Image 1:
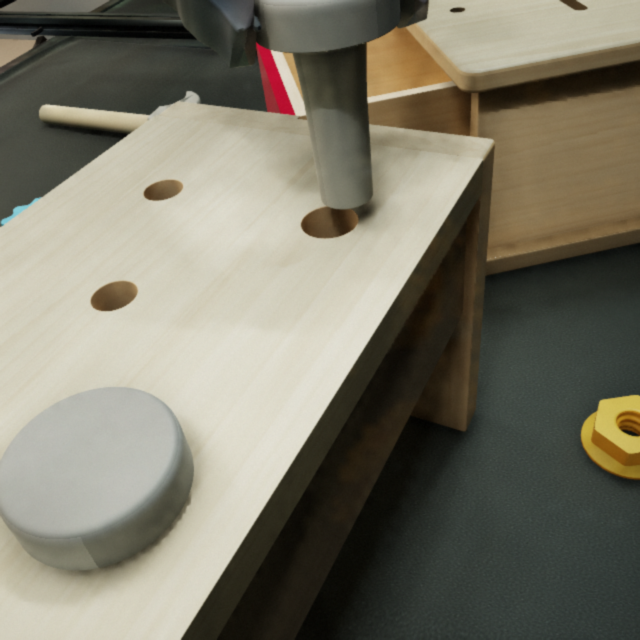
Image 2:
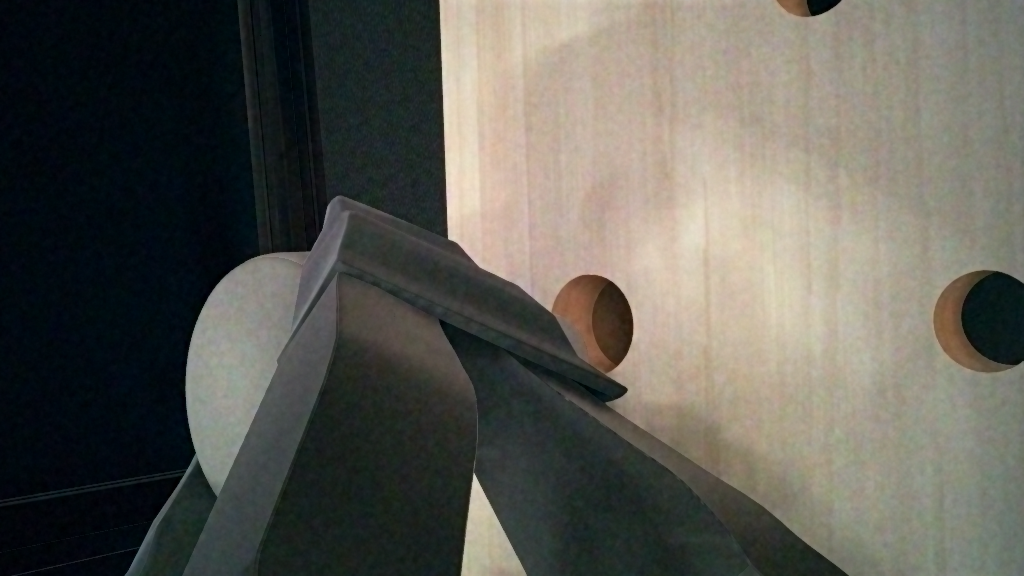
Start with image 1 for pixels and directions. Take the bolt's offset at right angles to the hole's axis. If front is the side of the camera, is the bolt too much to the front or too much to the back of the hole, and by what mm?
Too much to the back, 2.6 mm.
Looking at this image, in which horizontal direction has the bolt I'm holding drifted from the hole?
To the right.
